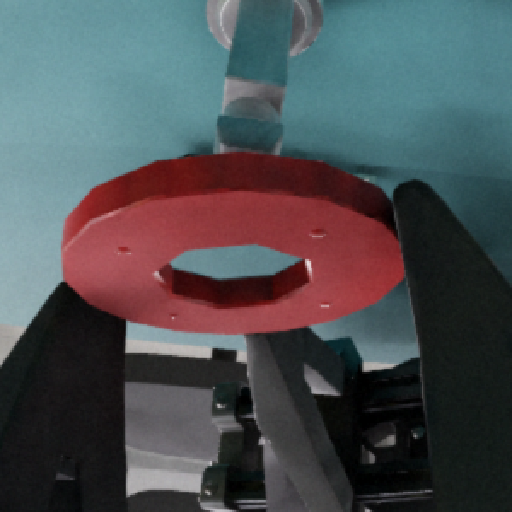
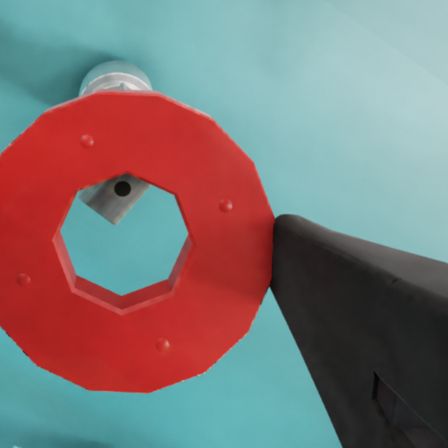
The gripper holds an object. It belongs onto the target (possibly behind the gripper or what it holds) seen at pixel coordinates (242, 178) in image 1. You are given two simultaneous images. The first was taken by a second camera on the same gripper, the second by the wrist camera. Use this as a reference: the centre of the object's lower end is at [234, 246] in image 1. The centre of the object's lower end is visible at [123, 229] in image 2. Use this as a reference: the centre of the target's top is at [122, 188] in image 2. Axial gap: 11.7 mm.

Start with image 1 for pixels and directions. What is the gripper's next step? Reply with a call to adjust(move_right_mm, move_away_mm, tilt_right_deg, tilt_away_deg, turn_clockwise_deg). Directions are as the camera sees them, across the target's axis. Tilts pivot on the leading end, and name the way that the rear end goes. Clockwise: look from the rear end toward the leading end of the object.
adjust(-0.1, 0.4, -7, -8, 0)
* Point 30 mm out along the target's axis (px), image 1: [217, 379]
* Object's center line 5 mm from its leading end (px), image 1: [235, 282]
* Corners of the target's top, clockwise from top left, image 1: [219, 142], [277, 151], [262, 211], [211, 203]
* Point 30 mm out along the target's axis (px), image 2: [132, 321]
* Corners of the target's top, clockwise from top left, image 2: [130, 149], [163, 175], [114, 227], [82, 202]
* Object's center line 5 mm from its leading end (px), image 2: [124, 243]
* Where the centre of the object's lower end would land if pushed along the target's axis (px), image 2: [121, 190]
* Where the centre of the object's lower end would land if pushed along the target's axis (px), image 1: [243, 177]
